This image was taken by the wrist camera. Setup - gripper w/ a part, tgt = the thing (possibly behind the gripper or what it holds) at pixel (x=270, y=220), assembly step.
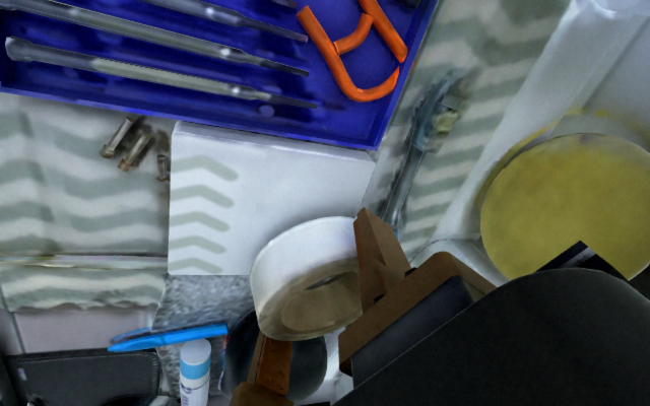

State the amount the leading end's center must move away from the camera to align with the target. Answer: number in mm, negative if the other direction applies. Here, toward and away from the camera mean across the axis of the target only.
-17
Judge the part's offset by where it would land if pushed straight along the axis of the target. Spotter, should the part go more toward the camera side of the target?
Yes
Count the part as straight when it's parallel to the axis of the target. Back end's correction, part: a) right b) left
b
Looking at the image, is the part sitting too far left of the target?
No
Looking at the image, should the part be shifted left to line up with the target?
Yes
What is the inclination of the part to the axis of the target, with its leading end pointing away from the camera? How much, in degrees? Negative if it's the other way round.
-9
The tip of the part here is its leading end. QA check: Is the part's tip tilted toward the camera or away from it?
The tip is tilted 9° toward the camera.
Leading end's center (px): (314, 262)
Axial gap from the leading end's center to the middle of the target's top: 14 mm
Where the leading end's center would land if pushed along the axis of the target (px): (307, 240)
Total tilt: 10 deg
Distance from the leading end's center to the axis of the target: 21 mm
